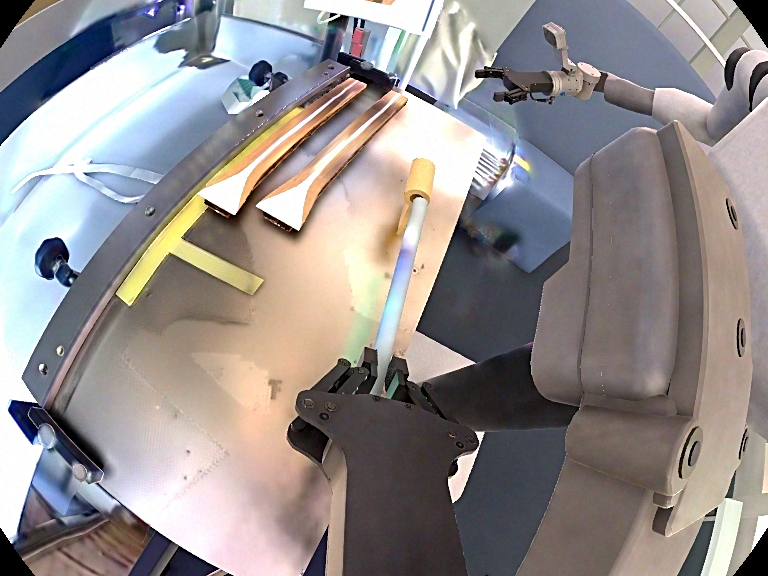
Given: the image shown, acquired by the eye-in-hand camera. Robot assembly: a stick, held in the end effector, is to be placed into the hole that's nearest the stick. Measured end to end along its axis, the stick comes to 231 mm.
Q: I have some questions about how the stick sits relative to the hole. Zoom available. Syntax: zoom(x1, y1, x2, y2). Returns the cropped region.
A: zoom(380, 180, 480, 280)
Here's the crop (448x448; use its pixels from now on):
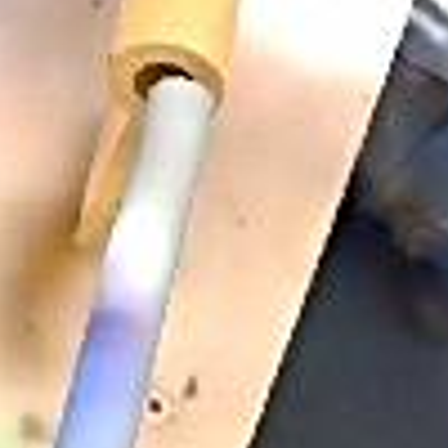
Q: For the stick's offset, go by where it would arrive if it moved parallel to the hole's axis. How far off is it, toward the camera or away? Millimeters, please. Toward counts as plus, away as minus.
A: +9 mm
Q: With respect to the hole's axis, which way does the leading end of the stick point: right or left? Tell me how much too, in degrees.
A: Right, 2 deg
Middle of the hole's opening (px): [164, 86]
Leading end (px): [181, 100]
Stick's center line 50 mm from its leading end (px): [131, 302]
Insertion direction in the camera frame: [0.21, -0.86, 0.46]
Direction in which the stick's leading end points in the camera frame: [0.24, -0.86, 0.45]
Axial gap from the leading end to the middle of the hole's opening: 12 mm
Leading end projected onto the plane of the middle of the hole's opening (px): [189, 59]
